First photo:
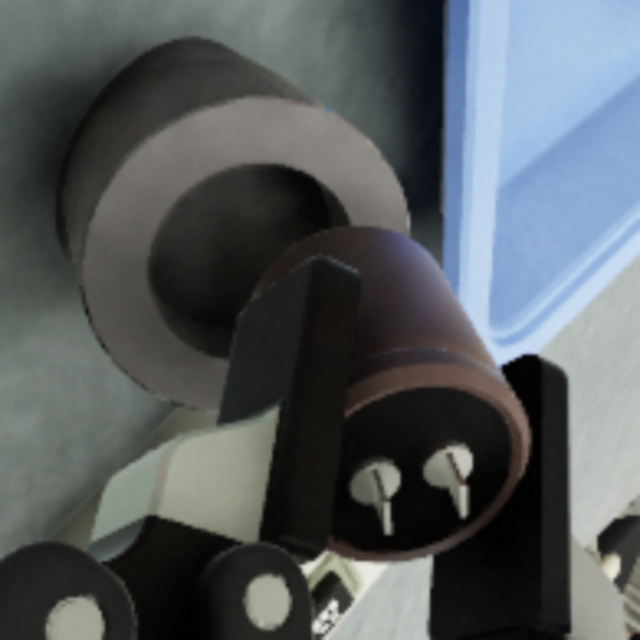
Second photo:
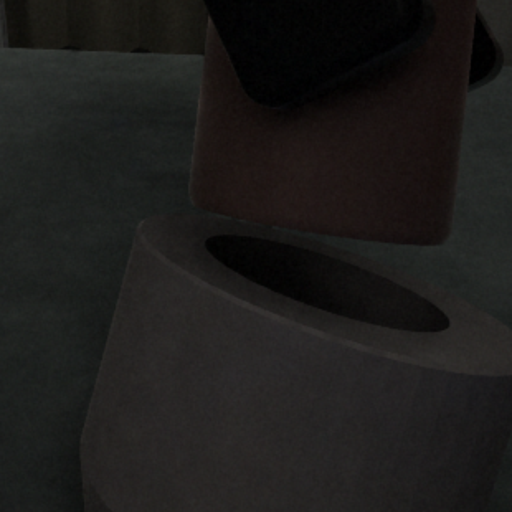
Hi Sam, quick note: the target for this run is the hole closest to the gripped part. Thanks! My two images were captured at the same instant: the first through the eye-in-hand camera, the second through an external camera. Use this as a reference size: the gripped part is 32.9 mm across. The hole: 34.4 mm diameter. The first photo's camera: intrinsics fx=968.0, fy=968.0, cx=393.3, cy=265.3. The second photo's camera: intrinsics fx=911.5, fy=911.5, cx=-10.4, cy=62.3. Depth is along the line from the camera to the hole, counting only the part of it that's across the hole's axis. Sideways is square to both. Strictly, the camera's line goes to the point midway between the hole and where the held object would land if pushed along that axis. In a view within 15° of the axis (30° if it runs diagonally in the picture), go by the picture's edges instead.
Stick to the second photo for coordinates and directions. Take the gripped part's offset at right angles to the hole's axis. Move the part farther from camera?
Yes

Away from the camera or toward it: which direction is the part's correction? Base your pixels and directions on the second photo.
Away from the camera.

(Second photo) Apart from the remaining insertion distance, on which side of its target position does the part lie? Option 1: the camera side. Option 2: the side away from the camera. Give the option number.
1

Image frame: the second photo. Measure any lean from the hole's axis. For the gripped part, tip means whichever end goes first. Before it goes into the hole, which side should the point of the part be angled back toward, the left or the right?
It should be angled back toward the left.

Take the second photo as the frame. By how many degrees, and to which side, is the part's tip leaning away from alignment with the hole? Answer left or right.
9.0 degrees, right

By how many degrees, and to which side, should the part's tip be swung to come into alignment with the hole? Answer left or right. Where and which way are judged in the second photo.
9.0 degrees, left

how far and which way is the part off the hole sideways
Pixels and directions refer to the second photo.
3.2 mm left

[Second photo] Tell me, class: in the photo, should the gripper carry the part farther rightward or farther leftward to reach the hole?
It should carry it farther rightward.

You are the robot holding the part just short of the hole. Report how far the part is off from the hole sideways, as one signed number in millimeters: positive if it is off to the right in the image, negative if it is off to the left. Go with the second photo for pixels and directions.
-3.2 mm

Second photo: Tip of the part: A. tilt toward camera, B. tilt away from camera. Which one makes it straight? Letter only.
B

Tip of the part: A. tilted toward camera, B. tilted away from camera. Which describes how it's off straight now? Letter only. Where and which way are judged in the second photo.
A
